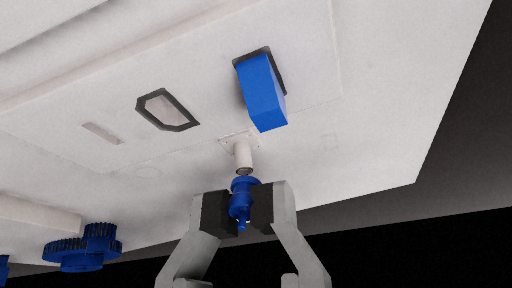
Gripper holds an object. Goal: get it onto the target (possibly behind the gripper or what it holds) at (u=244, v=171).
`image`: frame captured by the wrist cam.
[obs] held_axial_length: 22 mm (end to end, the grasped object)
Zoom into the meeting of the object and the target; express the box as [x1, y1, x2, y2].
[190, 150, 310, 270]
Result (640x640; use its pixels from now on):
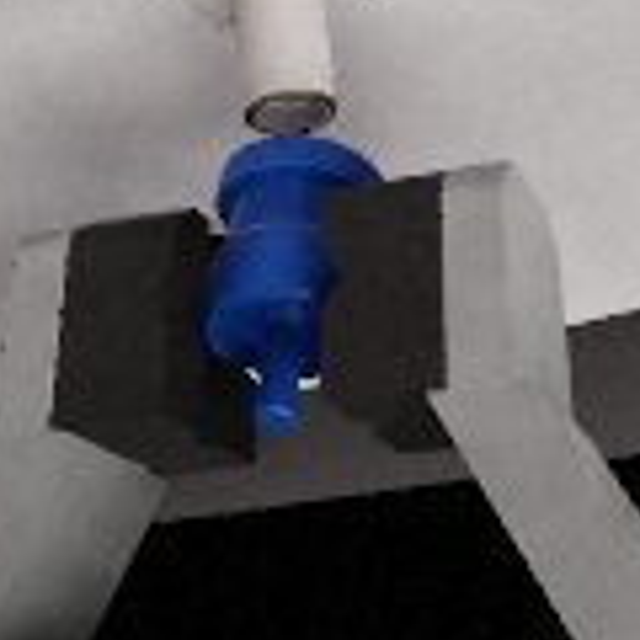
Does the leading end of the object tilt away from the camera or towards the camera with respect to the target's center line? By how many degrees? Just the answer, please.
Away, 14°
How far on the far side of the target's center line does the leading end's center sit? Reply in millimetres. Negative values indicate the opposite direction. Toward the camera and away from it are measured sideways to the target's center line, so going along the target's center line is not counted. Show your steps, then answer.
Leading end at (304, 184), target at (291, 116)
Gap along the axis ≈ 6.5 mm
Pushed straight on, it lands at (295, 116)
Its miss has a component of 0.1 px towards the camera
Scale that way ≈ 4.88 px/mm
Offset = 0.1 / 4.88 = 0.0 mm
=> 0.0
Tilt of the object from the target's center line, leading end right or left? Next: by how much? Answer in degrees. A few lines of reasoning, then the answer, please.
Leading end at (304, 184)
20 mm back along its center line: (276, 395)
If it were straight, that would be at (333, 417)
The difference has a component of 53.1 px left
At about 12.86 px/mm, that's 53.1 / 12.86 = 4.1 mm
Its rear end leans asin(4.1 / 20) = 12° that way, so its leading end points right
=> Right, 12°
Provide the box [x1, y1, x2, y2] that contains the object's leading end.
[220, 131, 388, 233]
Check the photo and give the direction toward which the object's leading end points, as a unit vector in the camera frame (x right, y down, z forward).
[0.08, -0.71, 0.70]
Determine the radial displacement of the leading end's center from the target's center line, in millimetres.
0.3 mm
